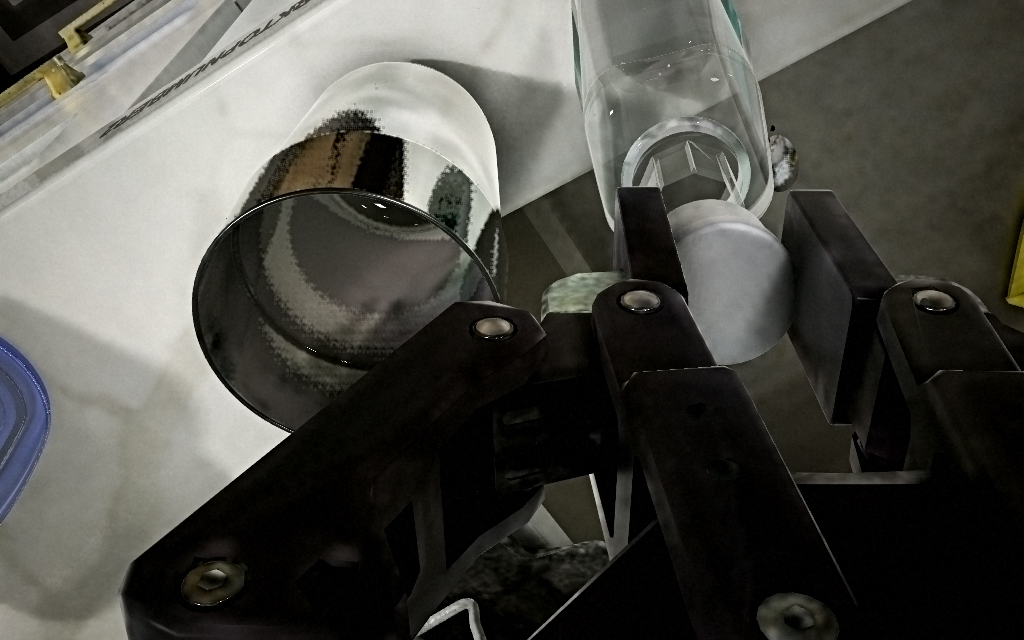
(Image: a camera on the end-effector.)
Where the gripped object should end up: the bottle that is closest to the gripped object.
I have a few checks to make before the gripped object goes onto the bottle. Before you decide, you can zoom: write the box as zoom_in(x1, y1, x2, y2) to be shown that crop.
zoom_in(530, 90, 850, 410)
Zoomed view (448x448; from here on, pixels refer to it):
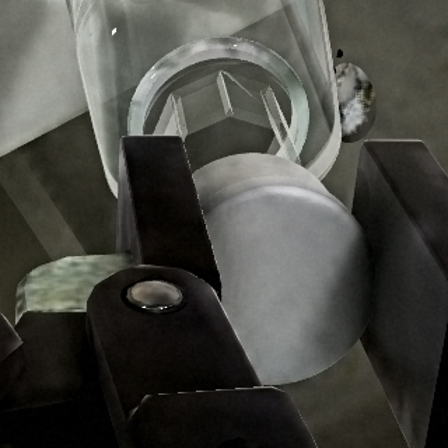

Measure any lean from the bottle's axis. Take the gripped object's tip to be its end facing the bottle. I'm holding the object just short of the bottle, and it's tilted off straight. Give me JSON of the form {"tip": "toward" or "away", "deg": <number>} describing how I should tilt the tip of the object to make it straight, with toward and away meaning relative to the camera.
{"tip": "toward", "deg": 14}

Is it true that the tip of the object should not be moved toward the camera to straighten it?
No

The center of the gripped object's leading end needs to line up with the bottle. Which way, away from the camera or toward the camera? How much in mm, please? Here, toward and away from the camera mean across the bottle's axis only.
toward, 4.8 mm

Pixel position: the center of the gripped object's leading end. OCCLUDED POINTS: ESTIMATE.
(246, 244)

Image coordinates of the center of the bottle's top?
(229, 171)

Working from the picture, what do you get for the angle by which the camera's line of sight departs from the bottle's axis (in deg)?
29°

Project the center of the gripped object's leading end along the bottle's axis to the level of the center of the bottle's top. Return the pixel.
(236, 202)
